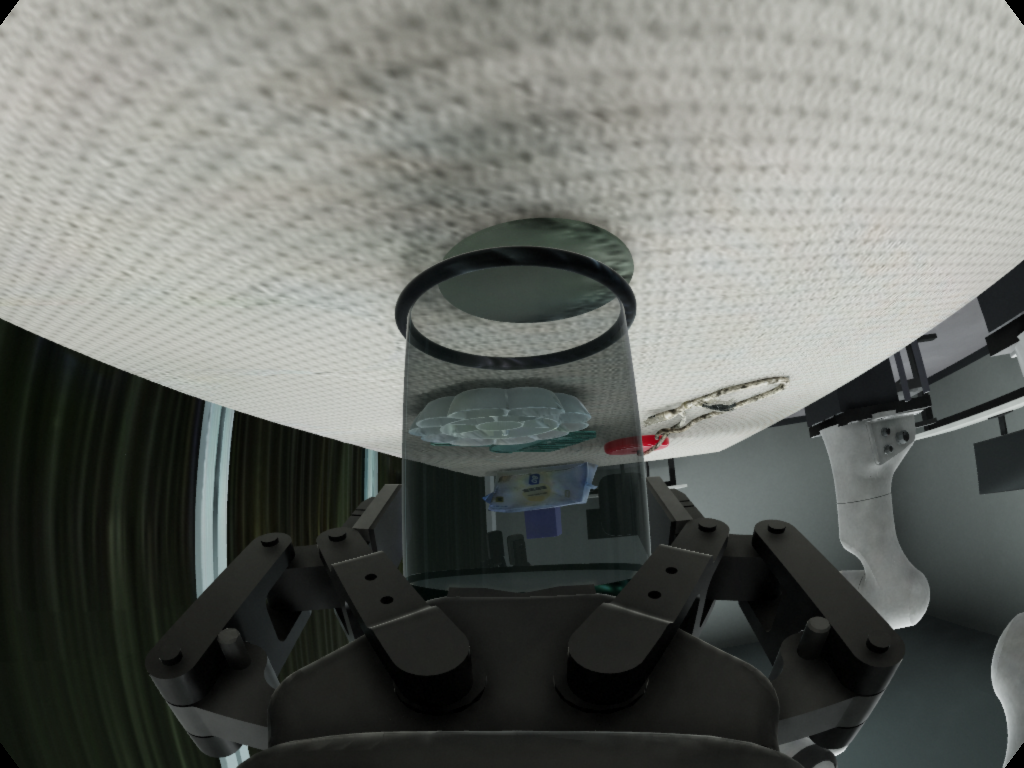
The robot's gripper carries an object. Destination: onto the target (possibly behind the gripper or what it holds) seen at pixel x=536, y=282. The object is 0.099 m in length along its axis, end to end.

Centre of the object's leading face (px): (514, 314)
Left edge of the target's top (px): (438, 290)
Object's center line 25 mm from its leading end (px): (517, 375)
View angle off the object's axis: 61 degrees
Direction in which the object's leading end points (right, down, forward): [-0.04, -0.94, 0.34]
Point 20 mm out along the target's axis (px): (540, 328)
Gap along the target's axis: 13.4 mm
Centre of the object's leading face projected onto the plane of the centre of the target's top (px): (513, 283)
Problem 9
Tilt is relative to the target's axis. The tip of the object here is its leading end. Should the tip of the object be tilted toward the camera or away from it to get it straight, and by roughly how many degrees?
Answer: Toward the camera, 3°
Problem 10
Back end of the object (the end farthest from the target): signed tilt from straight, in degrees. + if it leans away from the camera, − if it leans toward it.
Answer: -3°
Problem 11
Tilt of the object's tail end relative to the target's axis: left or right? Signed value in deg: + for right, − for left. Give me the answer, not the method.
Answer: -1
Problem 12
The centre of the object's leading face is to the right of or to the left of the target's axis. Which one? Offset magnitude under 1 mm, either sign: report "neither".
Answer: Left
